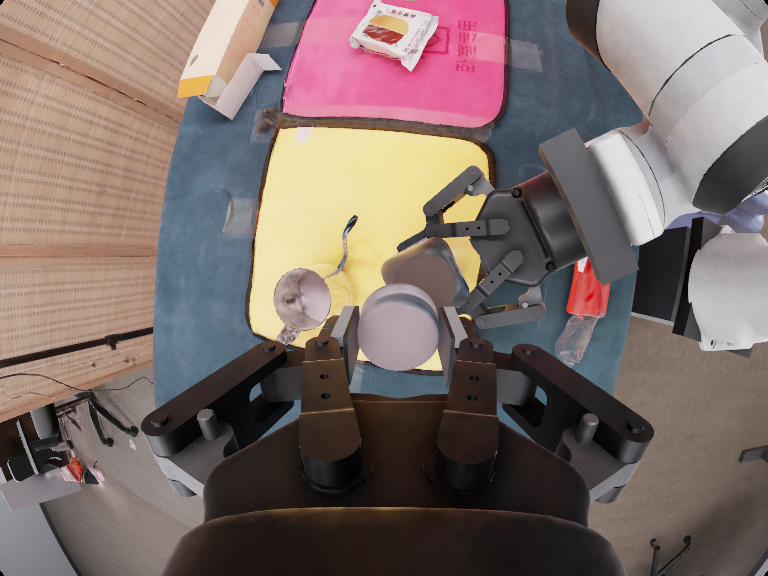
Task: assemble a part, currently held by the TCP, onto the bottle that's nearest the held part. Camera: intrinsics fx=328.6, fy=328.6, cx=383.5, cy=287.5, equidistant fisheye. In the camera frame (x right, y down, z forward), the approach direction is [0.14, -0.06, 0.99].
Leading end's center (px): [398, 318]
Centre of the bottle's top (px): [425, 286]
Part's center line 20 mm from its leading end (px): [398, 339]

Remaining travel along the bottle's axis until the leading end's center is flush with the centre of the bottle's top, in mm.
Unclear when looking along the axis: probably 0 to 15 mm. A side view would settle it.
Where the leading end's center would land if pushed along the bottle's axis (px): [400, 316]

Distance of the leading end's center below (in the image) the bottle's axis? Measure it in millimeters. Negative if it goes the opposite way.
15.7

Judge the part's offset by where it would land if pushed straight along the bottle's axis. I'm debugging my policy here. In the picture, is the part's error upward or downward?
Downward

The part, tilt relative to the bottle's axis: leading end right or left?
Left

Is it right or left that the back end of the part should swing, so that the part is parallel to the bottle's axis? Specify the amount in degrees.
Left, 4.8°

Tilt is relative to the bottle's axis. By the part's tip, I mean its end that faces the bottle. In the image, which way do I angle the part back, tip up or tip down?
Tip down

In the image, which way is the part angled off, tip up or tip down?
Tip up
